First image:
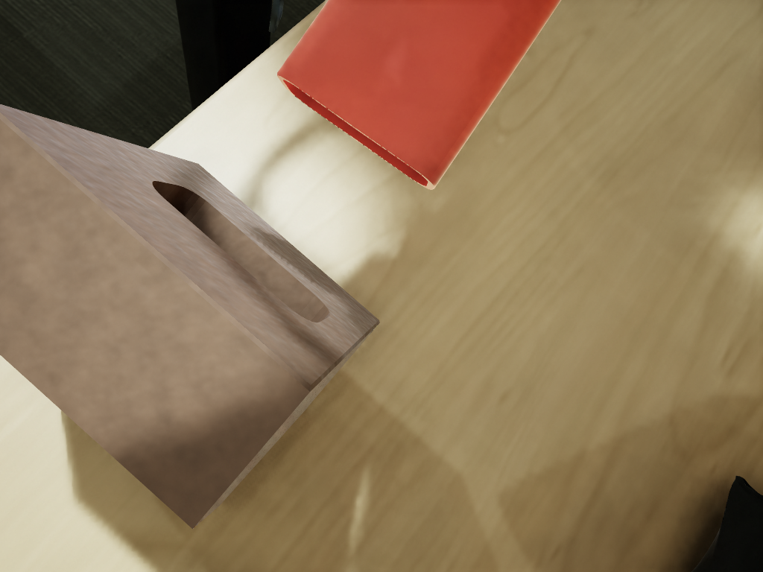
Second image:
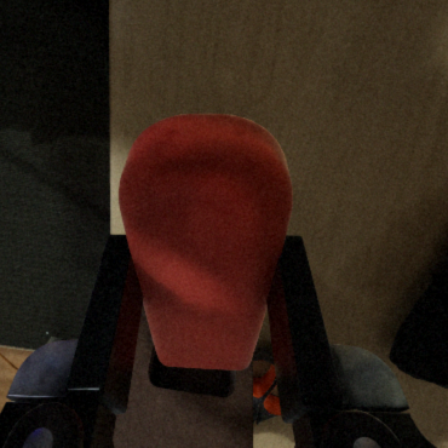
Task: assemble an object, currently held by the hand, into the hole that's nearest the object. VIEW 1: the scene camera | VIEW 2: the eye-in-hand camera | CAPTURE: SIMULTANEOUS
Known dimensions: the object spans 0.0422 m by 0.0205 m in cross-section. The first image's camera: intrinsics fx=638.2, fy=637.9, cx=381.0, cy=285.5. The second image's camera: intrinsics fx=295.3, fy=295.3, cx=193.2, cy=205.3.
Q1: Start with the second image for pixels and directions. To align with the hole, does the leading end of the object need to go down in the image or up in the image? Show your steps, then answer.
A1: Leading end at (204, 344), hole at (193, 364)
Gap along the axis ≈ 36.0 mm
Pushed straight in, it lands at (198, 360)
Its miss has a component of 4.8 px up in the image
Scale that way ≈ 2.01 px/mm
Offset = 4.8 / 2.01 = 2.4 mm
=> Down
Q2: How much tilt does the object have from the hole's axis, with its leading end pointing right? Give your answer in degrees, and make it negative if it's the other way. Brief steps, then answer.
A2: Leading end at (204, 344)
50 mm back along its center line: (204, 293)
If it were straight, that would be at (218, 307)
The difference has a component of 13.2 px left
At about 2.99 px/mm, that's 13.2 / 2.99 = 4.4 mm
Its back end leans asin(4.4 / 50) = 5° that way, so its leading end points right
=> 5
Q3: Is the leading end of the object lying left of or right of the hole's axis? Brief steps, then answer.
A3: Leading end at (204, 344), hole at (193, 364)
Gap along the axis ≈ 36.0 mm
Pushed straight in, it lands at (198, 360)
Its miss has a component of 5.1 px right
Scale that way ≈ 1.8 px/mm
Offset = 5.1 / 1.8 = 2.8 mm
=> Right
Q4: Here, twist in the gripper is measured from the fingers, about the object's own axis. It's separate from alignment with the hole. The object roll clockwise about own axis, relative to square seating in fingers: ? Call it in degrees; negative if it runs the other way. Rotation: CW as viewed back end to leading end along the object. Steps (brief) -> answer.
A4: Across its leading end, its midline runs from (158, 342) to (250, 346)
Square in the fingers, that would run from (158, 343) to (250, 345)
So it's rolled about 1° clockwise
=> 1
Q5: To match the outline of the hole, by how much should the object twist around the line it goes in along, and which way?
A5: Clockwise, 4°.
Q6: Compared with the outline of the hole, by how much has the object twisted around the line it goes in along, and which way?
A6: Anticlockwise, 4°.
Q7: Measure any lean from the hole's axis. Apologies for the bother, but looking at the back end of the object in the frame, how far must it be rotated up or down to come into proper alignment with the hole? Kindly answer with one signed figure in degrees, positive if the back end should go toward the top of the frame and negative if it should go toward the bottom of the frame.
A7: -6°
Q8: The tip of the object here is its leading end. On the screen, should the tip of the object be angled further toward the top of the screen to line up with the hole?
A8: Yes
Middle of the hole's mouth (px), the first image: (245, 250)
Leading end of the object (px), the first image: (356, 136)
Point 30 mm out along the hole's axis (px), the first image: (328, 147)
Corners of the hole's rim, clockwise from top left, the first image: (140, 177), (191, 188), (335, 313), (311, 326)
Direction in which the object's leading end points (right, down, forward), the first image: [-0.57, 0.82, 0.04]
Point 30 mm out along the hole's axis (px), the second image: (197, 353)
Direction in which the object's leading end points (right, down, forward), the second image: [0.02, 0.69, 0.72]
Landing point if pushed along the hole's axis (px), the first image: (257, 257)
